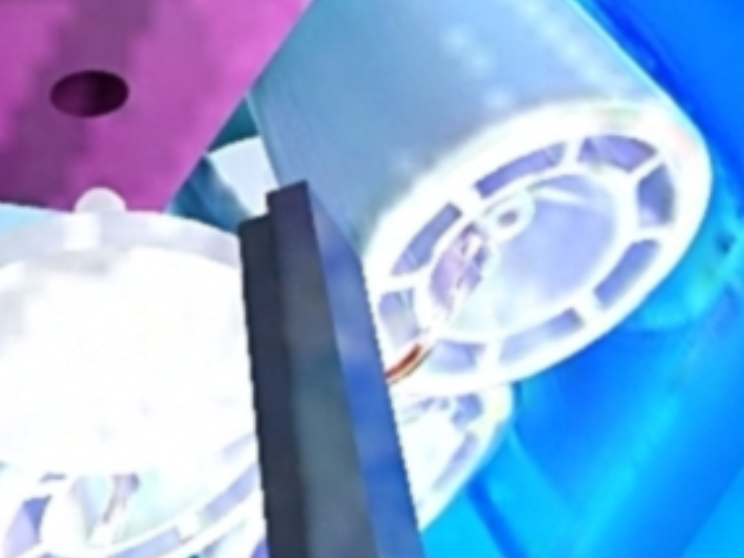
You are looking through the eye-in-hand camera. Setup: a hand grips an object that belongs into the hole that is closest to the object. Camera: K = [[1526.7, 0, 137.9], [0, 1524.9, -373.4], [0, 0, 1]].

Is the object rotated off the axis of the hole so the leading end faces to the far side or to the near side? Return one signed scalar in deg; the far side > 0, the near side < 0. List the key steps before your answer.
If it were straight, the object would be seen about 59° from end-on
It's seen about 54° from end-on
Its tail end leans 59 - 54 = 5° to the near side, so its leading end points to the far side
So: 5
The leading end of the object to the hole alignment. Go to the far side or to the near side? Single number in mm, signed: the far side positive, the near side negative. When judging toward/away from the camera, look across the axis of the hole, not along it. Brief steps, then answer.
Leading end at (99, 199), hole at (89, 94)
Gap along the axis ≈ 9.7 mm
Pushed straight in, it lands at (94, 105)
Its miss has a component of 11.9 px to the far side
Scale that way ≈ 6.14 px/mm
Offset = 11.9 / 6.14 = 1.9 mm
So: -1.9
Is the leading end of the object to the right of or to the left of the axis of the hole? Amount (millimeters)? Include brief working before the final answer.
Leading end at (99, 199), hole at (89, 94)
Gap along the axis ≈ 9.7 mm
Pushed straight in, it lands at (94, 105)
Its miss has a component of 4.2 px right
Scale that way ≈ 10.53 px/mm
Offset = 4.2 / 10.53 = 0.4 mm
So: right, 0.4 mm
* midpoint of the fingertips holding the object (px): (102, 306)
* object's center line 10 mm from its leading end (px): (103, 300)
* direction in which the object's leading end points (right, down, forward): [-0.05, -0.54, 0.84]
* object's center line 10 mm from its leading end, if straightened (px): (106, 306)
